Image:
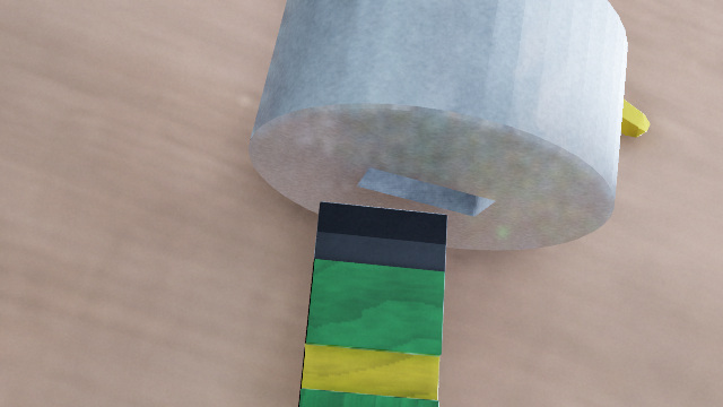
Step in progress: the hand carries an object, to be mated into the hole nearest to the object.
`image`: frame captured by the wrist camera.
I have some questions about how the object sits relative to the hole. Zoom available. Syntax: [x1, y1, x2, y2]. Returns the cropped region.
[240, 27, 620, 407]
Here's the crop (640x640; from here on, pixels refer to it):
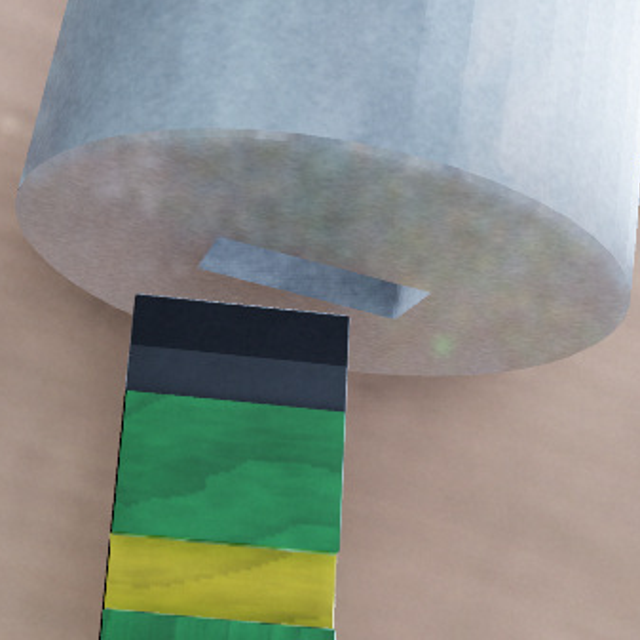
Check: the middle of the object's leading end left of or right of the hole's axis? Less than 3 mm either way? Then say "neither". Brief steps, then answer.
Leading end at (238, 318), hole at (311, 280)
Gap along the axis ≈ 7.1 mm
Pushed straight in, it lands at (247, 268)
Its miss has a component of 64.4 px left
Scale that way ≈ 7.42 px/mm
Offset = 64.4 / 7.42 = 8.7 mm
So: Left
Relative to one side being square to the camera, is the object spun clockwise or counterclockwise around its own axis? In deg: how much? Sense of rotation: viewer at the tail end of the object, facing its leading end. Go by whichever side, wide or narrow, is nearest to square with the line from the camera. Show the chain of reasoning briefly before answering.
Across its leading end, its midline runs from (133, 307) to (341, 328)
Square to the camera, that would run from (133, 310) to (343, 325)
So it's rolled about 5° clockwise
So: 5 degrees clockwise
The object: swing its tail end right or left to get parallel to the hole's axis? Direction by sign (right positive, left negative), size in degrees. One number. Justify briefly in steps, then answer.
Leading end at (238, 318)
30 mm back along its center line: (221, 544)
If it were straight, that would be at (195, 541)
The difference has a component of 26.2 px right
At about 7.97 px/mm, that's 26.2 / 7.97 = 3.3 mm
Its tail end leans asin(3.3 / 30) = 6° that way, so its leading end points left
So: -6
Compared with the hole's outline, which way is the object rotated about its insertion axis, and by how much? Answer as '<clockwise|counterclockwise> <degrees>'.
counterclockwise 8
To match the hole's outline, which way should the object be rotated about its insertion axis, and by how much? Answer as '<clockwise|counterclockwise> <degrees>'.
clockwise 8
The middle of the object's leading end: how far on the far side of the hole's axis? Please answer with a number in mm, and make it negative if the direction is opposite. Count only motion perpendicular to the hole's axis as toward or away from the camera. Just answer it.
0.2
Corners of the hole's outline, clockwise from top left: (218, 236), (431, 292), (394, 319), (196, 267)
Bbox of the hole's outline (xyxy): [196, 236, 431, 319]
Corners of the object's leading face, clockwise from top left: (135, 292), (350, 314), (333, 341), (132, 321)
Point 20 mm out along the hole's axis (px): (286, 422)
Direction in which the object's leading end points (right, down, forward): [0.08, -0.94, 0.33]
